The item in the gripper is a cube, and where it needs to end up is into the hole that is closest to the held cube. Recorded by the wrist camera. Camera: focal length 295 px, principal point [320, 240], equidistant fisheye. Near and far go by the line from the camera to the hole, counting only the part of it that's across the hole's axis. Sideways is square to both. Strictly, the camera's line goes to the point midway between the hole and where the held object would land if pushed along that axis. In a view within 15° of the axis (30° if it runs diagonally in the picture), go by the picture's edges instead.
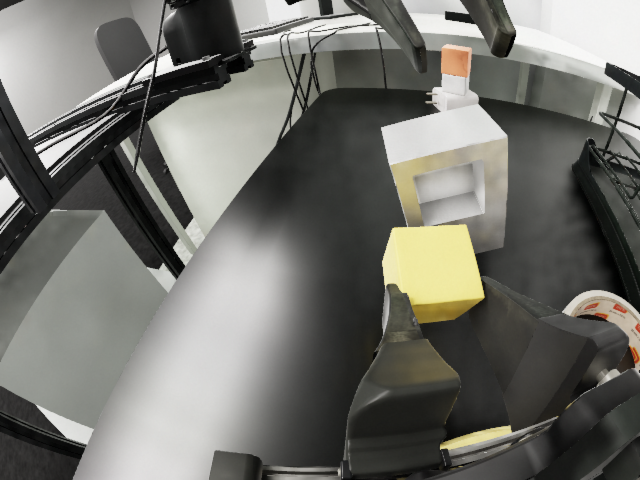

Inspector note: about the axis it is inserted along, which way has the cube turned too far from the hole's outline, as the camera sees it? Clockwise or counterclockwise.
clockwise

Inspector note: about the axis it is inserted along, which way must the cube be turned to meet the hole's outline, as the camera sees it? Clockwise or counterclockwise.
counterclockwise

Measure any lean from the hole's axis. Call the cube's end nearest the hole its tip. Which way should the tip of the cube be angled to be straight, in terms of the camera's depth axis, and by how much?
Away from the camera, 15°

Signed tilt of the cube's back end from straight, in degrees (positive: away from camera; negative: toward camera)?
+15°

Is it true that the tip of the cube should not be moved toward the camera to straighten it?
Yes

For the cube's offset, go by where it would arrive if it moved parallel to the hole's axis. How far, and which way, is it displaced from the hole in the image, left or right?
22 mm left

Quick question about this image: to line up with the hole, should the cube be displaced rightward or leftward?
It should be displaced rightward.

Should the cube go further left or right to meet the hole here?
right
